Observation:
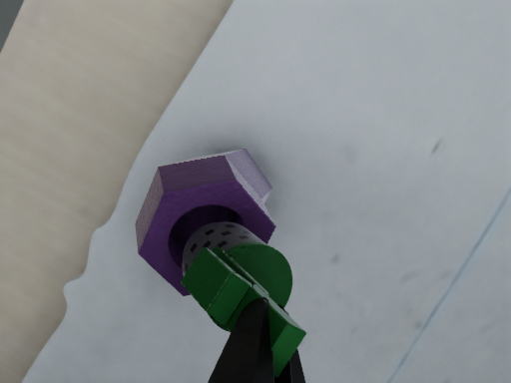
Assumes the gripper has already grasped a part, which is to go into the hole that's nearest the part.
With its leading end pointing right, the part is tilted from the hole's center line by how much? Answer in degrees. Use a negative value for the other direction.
-13

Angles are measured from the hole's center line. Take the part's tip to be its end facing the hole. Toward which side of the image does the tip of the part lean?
Left

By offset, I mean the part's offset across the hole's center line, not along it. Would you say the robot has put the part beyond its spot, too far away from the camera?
Yes

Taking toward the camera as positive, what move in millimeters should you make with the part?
2 mm

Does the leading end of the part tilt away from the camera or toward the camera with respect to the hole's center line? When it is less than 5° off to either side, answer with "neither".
Away

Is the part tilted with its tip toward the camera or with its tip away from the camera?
It's tilted 7° with its tip away from the camera.

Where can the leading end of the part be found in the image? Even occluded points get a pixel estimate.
(214,253)

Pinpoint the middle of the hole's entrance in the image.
(208,241)

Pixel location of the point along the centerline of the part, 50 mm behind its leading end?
(289,329)

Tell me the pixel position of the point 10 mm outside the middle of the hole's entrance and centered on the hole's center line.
(214,258)

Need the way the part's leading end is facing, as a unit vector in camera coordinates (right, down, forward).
[-0.40, -0.25, 0.88]

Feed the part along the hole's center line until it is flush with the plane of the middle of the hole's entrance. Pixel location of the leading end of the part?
(211,245)

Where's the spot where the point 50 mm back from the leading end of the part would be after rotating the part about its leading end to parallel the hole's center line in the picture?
(251,368)
